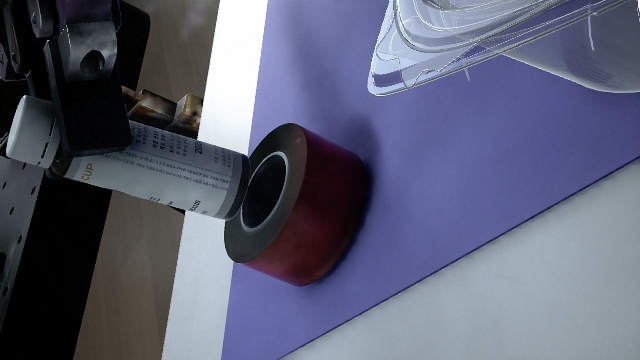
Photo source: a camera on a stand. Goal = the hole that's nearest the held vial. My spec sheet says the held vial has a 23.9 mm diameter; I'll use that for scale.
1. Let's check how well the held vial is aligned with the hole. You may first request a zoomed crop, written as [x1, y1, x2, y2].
[0, 0, 360, 360]
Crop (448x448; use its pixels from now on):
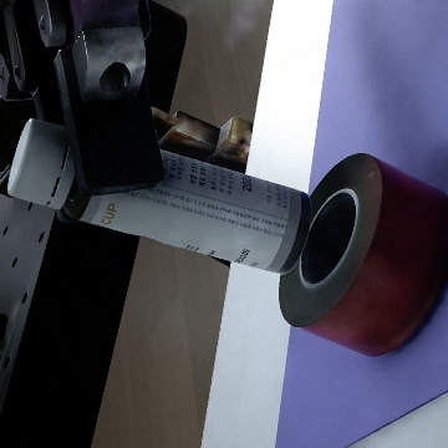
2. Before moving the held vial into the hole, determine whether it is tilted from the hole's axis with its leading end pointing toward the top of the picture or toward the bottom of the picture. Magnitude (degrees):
up, 7 degrees
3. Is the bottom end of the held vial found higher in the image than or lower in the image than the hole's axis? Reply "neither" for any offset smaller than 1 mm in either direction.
lower
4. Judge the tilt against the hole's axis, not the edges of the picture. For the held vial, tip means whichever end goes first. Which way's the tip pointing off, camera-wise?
Toward the camera.
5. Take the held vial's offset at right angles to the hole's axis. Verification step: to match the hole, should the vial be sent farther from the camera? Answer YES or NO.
NO
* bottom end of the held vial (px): [297, 234]
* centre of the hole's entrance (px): [328, 238]
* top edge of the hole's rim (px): [347, 193]
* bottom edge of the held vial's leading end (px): [285, 275]
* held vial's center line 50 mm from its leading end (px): [123, 185]
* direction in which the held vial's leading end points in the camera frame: [0.90, 0.26, 0.34]
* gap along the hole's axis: 7.2 mm
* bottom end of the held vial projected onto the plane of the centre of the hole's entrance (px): [319, 243]
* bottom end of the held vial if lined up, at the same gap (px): [306, 228]
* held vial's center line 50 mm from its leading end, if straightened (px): [136, 164]
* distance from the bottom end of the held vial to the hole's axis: 4.7 mm
